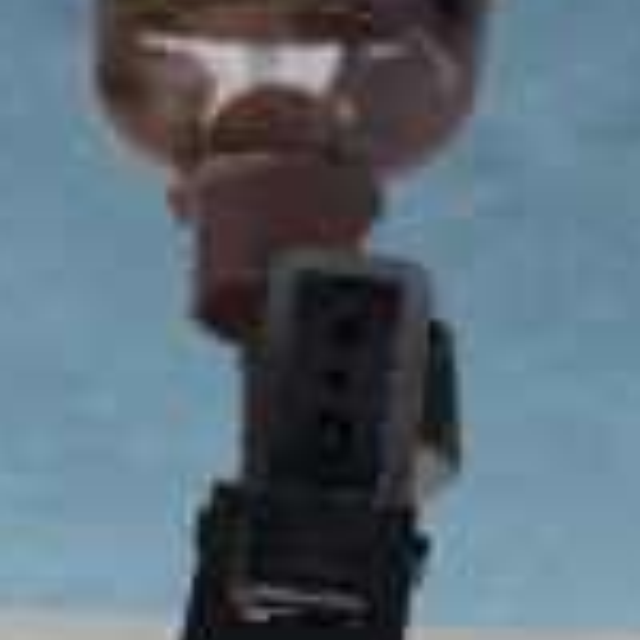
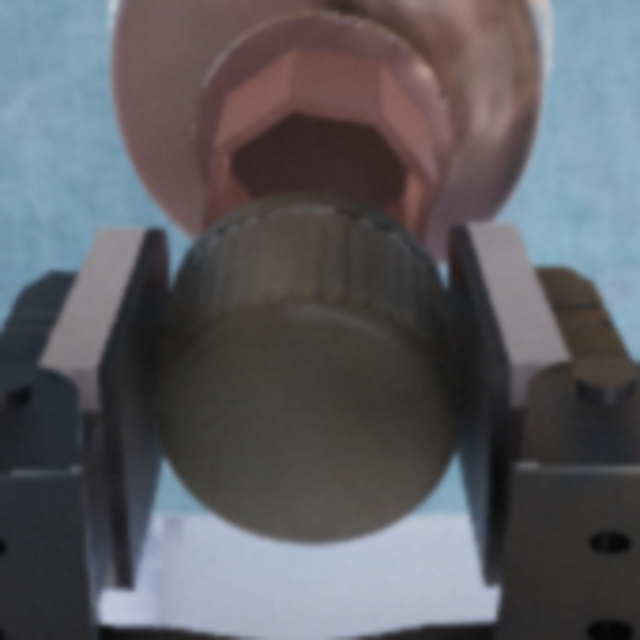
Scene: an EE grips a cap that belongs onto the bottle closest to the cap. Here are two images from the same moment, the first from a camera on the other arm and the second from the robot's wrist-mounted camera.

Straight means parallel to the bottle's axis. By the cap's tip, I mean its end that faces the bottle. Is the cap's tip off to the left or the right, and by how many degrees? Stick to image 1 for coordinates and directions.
The left, 4°

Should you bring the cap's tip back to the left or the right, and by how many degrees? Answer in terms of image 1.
The right, 4°

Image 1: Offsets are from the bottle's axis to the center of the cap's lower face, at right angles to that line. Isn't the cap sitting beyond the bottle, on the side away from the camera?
Yes

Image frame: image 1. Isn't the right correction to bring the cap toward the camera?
Yes

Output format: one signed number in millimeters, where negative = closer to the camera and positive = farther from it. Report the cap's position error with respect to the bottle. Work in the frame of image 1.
1

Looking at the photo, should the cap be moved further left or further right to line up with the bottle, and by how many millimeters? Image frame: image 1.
Further left, 11 mm

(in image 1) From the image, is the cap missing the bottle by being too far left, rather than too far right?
No

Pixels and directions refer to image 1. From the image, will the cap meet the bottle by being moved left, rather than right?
Yes
